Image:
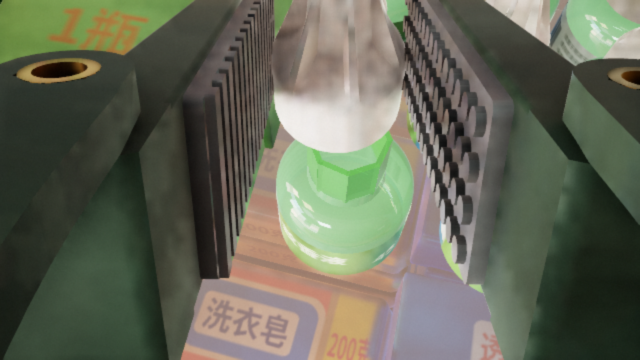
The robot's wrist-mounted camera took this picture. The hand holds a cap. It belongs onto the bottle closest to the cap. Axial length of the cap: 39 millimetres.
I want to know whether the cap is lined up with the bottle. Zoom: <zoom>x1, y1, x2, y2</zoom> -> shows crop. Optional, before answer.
<zoom>230, 0, 580, 350</zoom>
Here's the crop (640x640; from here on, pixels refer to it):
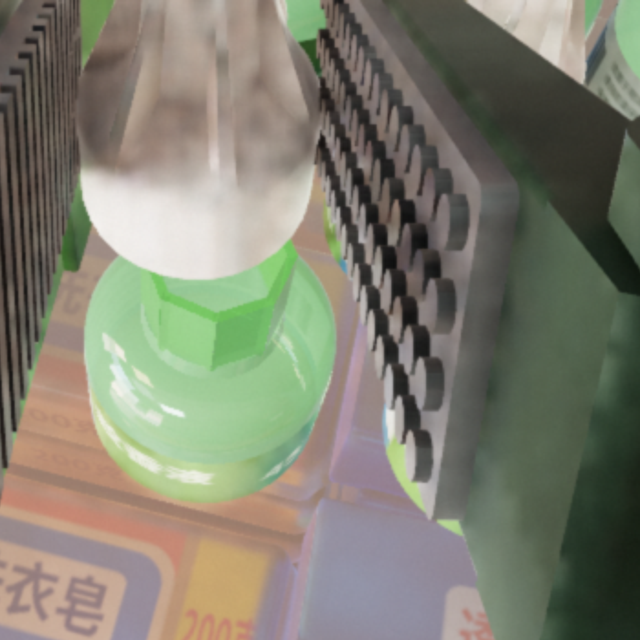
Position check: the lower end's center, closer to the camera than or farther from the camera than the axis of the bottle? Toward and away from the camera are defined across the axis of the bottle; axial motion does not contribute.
closer
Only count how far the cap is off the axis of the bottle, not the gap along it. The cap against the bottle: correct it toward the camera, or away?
away
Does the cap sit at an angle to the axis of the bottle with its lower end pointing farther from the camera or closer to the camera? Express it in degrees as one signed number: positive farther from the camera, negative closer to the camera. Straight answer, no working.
2
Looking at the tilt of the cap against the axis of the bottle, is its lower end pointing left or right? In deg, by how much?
right, 1°
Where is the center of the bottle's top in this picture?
(219, 252)
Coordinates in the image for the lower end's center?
(195, 178)
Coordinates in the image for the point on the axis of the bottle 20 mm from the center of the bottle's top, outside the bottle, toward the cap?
(228, 170)
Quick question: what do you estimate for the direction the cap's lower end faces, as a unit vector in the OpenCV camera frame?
[0.01, 0.41, 0.91]
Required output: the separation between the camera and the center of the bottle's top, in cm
15.2 cm
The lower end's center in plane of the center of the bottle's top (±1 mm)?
no
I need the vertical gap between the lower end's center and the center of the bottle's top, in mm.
22 mm
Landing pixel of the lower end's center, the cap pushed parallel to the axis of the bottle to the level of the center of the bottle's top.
(189, 268)
